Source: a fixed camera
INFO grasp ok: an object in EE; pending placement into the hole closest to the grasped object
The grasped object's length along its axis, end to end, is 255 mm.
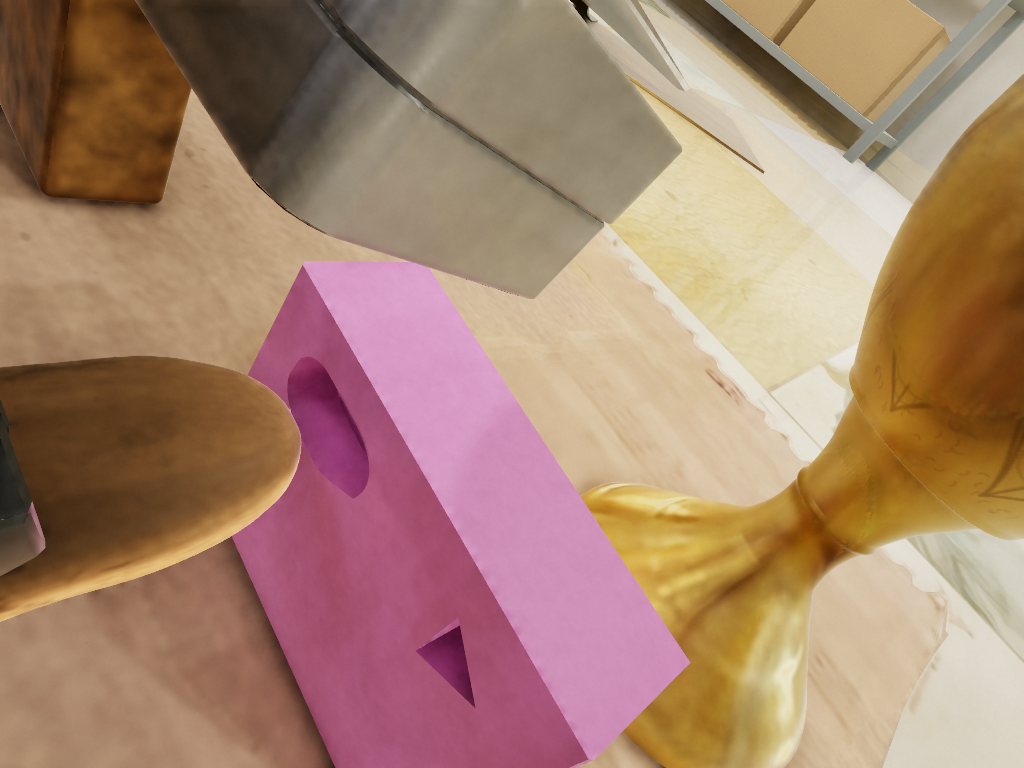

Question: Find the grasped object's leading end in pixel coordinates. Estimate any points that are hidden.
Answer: (292, 427)

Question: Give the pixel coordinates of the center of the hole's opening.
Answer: (325, 428)

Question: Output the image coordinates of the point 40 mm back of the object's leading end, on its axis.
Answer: (52, 478)

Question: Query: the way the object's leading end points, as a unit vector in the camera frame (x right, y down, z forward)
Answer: [0.66, -0.14, 0.74]

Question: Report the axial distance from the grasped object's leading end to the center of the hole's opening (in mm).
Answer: 9.1 mm

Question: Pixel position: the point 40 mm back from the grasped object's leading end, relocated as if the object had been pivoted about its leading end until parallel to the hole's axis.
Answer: (52, 476)

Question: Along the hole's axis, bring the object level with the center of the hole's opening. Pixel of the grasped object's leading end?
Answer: (332, 419)

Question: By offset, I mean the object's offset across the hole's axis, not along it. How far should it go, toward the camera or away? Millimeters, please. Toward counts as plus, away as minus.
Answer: -3.1 mm

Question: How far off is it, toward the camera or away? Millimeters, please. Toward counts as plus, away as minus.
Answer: +3.1 mm

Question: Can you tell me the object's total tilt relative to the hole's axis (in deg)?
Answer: 0.7 degrees
